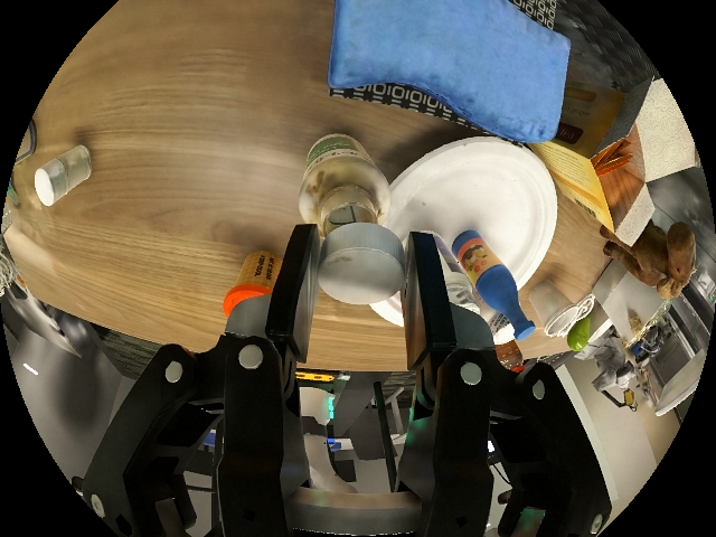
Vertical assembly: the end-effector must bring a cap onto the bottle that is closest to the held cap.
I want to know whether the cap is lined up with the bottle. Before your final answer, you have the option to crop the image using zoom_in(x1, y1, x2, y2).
zoom_in(290, 160, 440, 310)
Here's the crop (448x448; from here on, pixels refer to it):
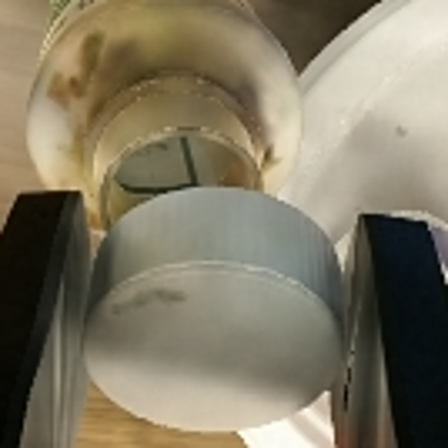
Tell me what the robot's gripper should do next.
Tilt the cap's rear end 11° right and 6° closer to the camera, pivoting on its leading end. Move the cap 2 mm left and 1 mm closer to the camera. Then push it straight on.
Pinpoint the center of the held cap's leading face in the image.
(216, 282)
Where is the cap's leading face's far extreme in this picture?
(235, 360)
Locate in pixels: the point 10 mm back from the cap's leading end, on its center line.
(213, 353)
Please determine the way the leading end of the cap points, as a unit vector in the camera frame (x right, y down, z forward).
[0.05, -0.75, 0.66]
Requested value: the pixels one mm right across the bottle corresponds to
7.9
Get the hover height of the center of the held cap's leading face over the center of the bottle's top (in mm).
16
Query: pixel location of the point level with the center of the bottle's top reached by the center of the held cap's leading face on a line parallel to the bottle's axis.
(198, 207)
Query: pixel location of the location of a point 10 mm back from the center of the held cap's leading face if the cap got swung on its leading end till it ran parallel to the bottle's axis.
(230, 343)
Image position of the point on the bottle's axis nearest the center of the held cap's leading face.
(198, 278)
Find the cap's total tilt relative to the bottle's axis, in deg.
13
